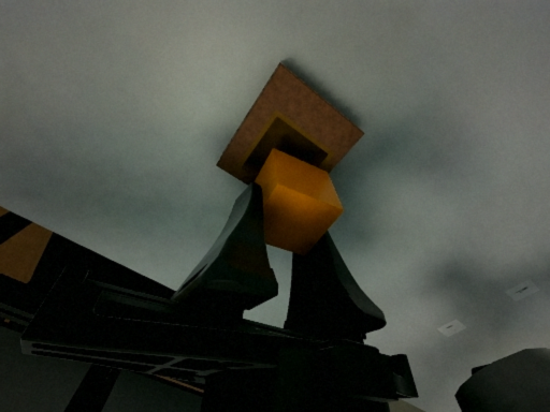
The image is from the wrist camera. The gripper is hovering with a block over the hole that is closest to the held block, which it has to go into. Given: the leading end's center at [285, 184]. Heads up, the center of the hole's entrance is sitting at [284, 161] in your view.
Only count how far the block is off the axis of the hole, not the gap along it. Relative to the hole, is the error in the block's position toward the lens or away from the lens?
Away from the lens

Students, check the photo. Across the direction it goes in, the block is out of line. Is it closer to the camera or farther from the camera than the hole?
Farther

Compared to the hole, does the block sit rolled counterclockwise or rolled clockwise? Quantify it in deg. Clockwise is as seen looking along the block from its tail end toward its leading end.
Counterclockwise, 8 deg

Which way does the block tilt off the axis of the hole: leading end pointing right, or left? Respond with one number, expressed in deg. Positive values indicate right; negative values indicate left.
-3

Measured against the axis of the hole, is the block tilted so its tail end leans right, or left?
Right

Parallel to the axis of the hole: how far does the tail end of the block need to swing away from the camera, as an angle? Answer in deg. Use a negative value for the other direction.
-8

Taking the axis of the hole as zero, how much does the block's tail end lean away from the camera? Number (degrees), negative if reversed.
8

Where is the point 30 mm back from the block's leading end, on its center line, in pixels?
[291, 213]

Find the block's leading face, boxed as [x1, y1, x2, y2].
[246, 146, 327, 214]

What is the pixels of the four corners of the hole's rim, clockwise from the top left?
[277, 115], [328, 154], [289, 199], [240, 168]

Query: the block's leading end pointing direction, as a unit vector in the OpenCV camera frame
[-0.06, -0.62, 0.78]

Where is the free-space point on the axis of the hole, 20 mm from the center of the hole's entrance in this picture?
[285, 173]

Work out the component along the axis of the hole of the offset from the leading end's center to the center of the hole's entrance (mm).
4.2 mm

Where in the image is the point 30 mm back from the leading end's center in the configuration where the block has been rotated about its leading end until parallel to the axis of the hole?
[287, 207]

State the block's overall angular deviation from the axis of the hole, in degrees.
8 deg
